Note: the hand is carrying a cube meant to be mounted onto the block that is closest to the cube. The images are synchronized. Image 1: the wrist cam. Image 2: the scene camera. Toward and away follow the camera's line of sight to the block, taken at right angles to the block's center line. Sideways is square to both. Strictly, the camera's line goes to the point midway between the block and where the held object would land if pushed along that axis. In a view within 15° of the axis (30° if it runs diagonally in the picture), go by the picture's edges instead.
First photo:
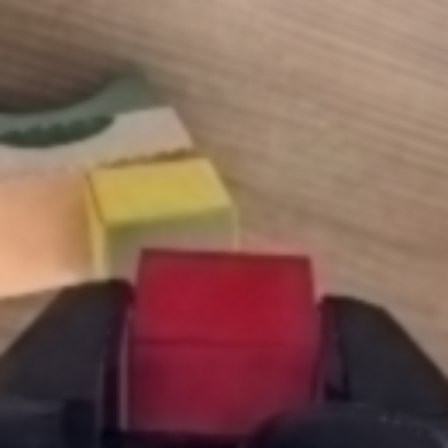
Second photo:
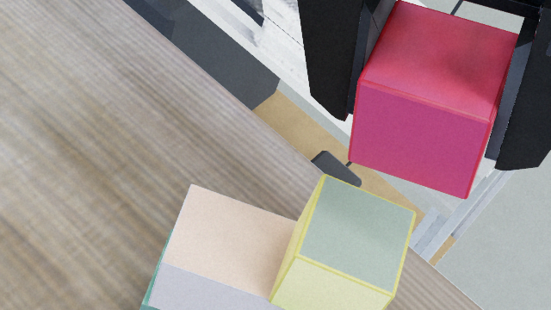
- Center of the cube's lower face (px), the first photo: x=221, y=317
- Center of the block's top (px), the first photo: x=174, y=278
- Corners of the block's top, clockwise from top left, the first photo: x=99, y=223, x=239, y=206, x=242, y=329, x=112, y=347
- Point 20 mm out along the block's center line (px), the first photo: x=192, y=324
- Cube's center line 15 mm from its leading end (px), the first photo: x=221, y=364
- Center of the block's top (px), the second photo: x=358, y=232
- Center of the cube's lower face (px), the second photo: x=422, y=138
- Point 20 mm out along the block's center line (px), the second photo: x=382, y=194
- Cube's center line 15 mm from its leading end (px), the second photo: x=431, y=99
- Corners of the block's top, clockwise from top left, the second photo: x=323, y=170, x=418, y=210, x=395, y=298, x=293, y=255
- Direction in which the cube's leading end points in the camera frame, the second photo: [-0.02, 0.60, 0.80]
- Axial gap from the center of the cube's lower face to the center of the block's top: 35.1 mm
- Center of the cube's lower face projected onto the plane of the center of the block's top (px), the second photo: x=376, y=210
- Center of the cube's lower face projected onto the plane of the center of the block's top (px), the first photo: x=185, y=237
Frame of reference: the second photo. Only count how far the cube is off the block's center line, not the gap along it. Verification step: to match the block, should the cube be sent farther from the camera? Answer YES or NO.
NO
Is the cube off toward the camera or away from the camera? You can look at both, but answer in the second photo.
away from the camera
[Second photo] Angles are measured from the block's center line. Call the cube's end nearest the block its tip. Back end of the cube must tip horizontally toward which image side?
Right
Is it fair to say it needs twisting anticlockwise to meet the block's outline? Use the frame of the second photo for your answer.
Yes
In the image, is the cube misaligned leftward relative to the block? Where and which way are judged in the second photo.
No
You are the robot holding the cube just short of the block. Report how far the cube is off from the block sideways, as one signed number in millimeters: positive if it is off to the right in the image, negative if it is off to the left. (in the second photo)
+0.8 mm
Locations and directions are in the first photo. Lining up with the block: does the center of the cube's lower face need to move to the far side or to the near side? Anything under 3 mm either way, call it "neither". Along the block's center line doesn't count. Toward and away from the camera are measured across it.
Far side
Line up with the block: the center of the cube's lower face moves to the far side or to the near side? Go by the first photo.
Far side
